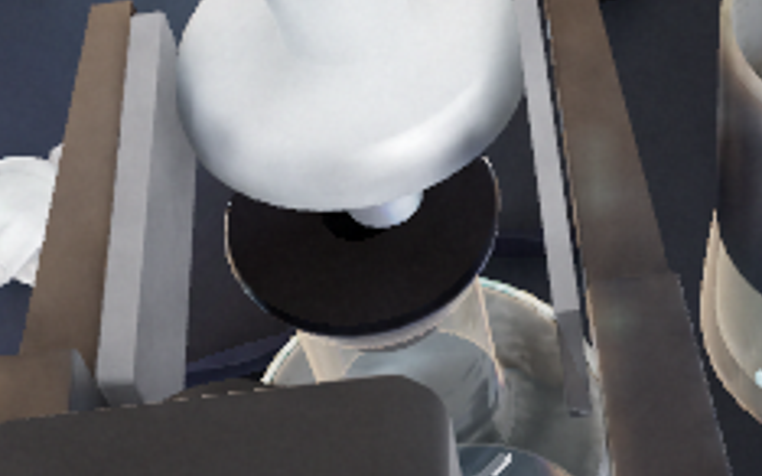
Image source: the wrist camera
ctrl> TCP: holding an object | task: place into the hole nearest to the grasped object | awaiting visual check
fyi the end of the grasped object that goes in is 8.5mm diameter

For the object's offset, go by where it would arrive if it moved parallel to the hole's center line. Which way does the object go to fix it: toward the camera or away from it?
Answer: Away from the camera, 9.9 mm.
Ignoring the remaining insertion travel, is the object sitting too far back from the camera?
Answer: No.
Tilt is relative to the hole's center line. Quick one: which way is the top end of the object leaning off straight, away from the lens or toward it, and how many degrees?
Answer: Away from the lens, 4°
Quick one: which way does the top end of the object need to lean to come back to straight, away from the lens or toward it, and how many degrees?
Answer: Toward the lens, 4°
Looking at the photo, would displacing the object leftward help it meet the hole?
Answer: Yes
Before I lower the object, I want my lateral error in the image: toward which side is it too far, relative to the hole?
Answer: The right.
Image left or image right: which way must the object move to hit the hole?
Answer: Image left
